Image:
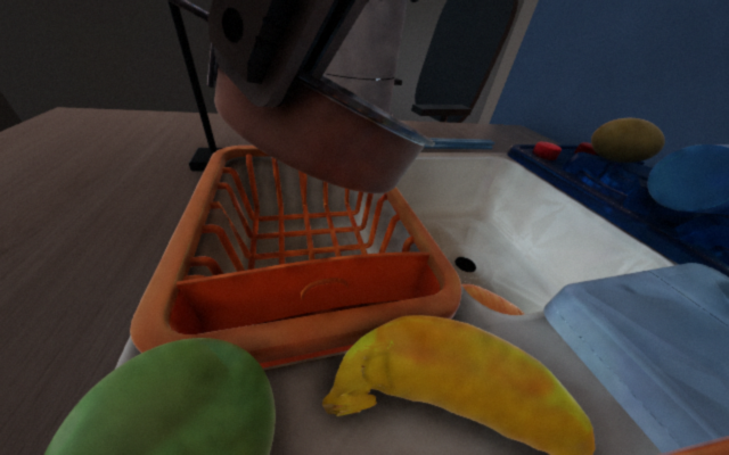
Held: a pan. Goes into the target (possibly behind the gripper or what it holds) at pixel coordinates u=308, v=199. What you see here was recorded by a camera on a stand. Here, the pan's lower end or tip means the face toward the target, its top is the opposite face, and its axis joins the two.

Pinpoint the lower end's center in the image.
(314, 148)
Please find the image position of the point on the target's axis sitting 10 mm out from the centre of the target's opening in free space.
(307, 183)
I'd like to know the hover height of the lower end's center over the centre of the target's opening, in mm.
28.5
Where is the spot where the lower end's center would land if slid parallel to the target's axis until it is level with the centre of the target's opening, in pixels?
(315, 196)
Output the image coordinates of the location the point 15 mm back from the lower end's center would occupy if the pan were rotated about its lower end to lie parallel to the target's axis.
(314, 116)
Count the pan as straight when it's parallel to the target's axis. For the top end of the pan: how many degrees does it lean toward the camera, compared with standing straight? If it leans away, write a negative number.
-7°
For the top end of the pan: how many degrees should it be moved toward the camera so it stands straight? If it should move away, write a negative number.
+7°
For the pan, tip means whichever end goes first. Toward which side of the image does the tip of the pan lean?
Left
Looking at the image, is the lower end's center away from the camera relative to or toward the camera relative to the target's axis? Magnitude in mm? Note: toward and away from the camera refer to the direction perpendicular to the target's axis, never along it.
2.7 mm away
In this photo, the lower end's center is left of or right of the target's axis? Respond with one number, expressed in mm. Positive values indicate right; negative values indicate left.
3.9
